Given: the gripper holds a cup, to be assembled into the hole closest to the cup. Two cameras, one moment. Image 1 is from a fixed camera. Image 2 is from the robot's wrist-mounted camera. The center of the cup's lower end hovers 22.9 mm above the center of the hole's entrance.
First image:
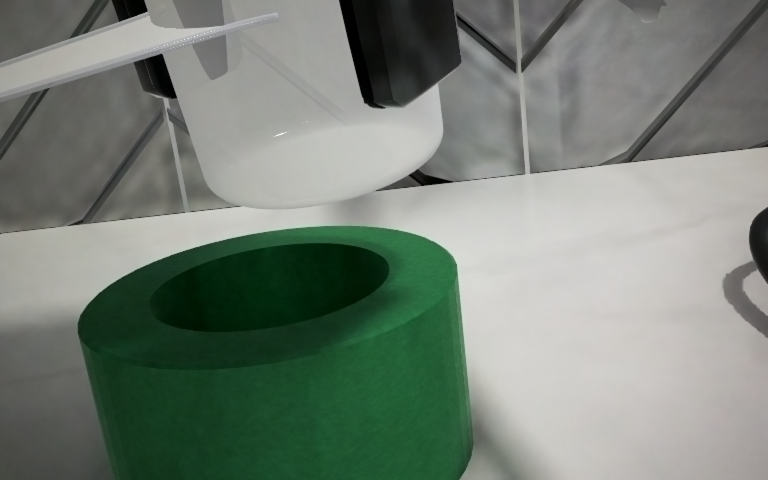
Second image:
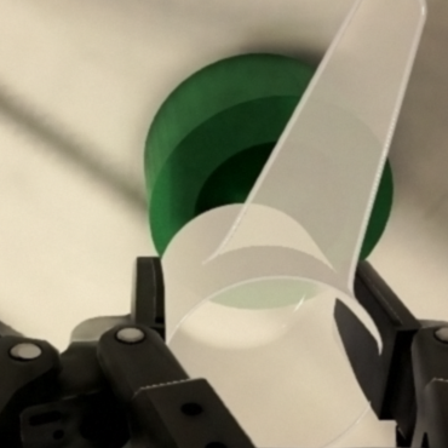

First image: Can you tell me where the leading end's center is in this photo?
[326, 162]

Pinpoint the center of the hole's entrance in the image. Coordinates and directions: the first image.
[270, 282]

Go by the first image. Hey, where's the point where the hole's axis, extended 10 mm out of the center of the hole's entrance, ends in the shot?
[262, 233]

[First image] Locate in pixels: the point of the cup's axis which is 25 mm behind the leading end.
[296, 28]

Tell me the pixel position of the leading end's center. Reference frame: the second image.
[237, 275]

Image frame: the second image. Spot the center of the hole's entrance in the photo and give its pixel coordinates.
[272, 214]

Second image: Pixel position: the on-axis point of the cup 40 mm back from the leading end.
[264, 356]

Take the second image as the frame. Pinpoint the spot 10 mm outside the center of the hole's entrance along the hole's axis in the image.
[279, 231]

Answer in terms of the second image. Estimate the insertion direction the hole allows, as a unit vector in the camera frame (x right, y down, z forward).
[-0.08, -0.55, 0.83]

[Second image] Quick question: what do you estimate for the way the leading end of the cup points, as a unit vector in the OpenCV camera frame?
[-0.05, -0.42, 0.91]

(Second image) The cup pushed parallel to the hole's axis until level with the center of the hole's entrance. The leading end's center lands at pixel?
[225, 231]

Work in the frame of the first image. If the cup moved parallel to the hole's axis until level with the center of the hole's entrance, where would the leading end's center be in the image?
[343, 279]

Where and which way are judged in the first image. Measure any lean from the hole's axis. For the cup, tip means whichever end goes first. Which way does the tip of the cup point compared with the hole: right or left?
Right

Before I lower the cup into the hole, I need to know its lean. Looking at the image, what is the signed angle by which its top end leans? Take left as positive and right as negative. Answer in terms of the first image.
5°

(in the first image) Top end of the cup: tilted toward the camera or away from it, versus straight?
Toward

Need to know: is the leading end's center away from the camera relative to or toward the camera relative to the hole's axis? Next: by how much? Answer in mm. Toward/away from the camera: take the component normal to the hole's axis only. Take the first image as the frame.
toward, 4.8 mm

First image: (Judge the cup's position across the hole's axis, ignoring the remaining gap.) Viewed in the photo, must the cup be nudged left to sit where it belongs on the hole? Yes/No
Yes

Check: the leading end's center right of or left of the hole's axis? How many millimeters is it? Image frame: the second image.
left, 14.7 mm

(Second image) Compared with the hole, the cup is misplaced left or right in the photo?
Left
